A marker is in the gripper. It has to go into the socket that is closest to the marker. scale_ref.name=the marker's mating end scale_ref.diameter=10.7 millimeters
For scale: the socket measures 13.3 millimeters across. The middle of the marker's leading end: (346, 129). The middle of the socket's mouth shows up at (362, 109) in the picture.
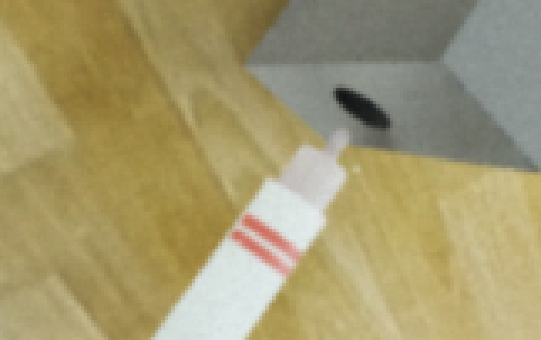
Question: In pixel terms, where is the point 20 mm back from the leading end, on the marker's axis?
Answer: (289, 210)

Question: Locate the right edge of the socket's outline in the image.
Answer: (390, 128)

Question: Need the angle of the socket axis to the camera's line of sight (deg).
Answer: 71

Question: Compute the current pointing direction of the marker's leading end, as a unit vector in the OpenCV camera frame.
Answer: [0.58, -0.80, 0.15]

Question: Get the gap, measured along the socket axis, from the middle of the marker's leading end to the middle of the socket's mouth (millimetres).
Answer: 4.3

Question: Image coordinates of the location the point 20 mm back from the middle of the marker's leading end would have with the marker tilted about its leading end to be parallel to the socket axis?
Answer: (291, 211)

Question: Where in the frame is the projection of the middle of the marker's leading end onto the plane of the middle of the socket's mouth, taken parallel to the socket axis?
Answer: (358, 112)

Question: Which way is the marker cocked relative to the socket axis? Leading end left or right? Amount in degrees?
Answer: 1 deg right

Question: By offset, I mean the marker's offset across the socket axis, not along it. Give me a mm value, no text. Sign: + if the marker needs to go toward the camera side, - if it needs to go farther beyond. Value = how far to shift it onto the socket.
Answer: 3.1

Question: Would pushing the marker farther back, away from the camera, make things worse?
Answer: Yes

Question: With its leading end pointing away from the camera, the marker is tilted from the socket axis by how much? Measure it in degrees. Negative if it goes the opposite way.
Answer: -3

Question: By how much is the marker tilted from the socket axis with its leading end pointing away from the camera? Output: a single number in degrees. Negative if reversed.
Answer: -3
